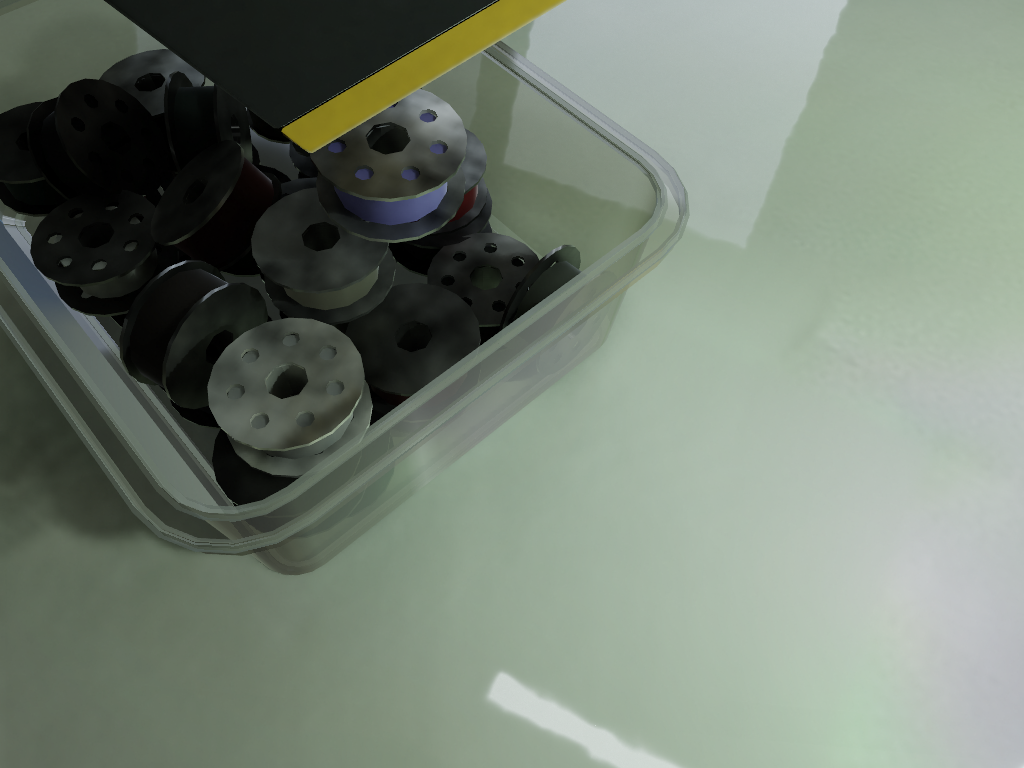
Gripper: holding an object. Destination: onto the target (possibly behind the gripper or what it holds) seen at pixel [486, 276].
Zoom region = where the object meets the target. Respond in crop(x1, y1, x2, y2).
crop(170, 0, 660, 490)
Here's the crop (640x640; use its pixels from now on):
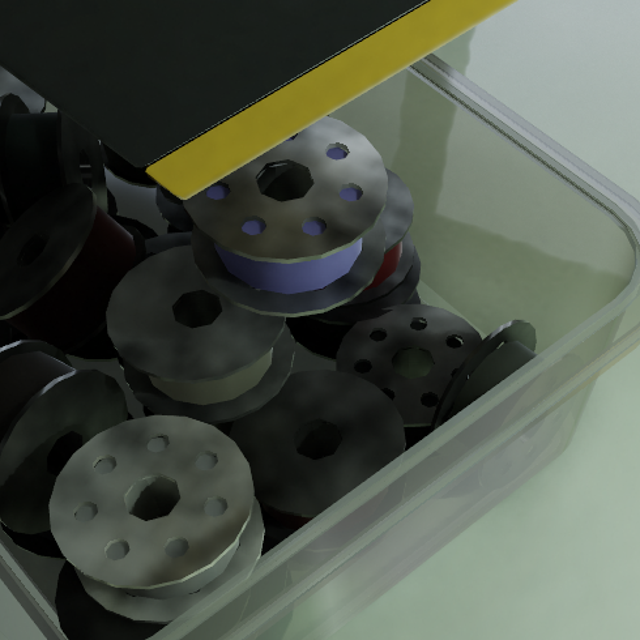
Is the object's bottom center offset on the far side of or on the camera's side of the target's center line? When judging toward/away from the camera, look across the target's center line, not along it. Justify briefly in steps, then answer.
Bottom at (289, 241), target at (413, 361)
Gap along the axis ≈ 28.4 mm
Pushed straight on, it lands at (313, 399)
Its miss has a component of 30.7 px towards the camera
Scale that way ≈ 5.91 px/mm
Offset = 30.7 / 5.91 = 5.2 mm
Final answer: camera's side
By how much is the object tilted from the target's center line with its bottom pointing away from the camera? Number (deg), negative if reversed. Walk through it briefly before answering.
If it were straight, the object would be seen about 46° from end-on
It's seen about 43° from end-on
Its rear end leans 46 - 43 = 3° towards the camera, so its bottom points away from the camera
Final answer: 3
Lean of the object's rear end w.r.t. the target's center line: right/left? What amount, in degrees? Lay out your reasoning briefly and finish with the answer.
Bottom at (289, 241)
10 mm back along its center line: (284, 171)
If it were straight, that would be at (278, 167)
The difference has a component of 5.1 px right
At about 10.03 px/mm, that's 5.1 / 10.03 = 0.5 mm
Its rear end leans asin(0.5 / 10) = 3° that way, so its bottom points left
Final answer: 3° right
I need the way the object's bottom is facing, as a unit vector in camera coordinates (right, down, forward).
[-0.08, 0.48, 0.87]
